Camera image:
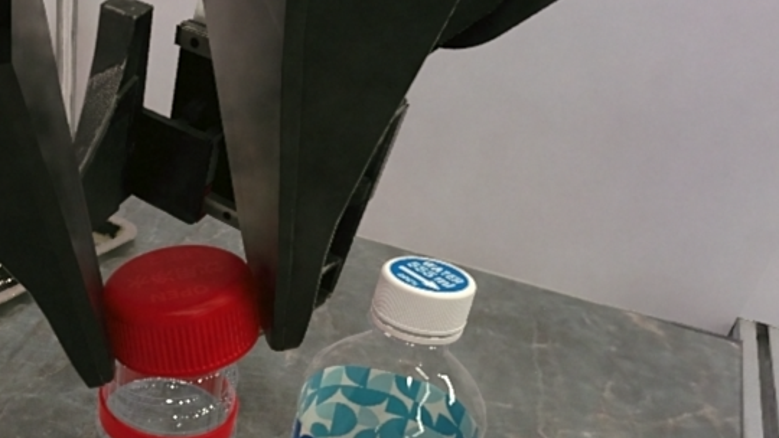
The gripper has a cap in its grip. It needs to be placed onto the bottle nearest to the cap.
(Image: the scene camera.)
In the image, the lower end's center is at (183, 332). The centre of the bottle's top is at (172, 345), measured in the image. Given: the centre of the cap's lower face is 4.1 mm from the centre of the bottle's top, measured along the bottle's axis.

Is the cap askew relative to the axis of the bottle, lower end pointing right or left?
right
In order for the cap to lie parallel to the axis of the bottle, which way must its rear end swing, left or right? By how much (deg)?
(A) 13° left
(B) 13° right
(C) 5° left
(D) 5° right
B
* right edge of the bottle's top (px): (236, 353)
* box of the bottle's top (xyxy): [111, 314, 235, 382]
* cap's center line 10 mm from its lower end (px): (176, 287)
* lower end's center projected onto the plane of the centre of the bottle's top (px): (181, 350)
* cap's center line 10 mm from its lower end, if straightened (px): (188, 287)
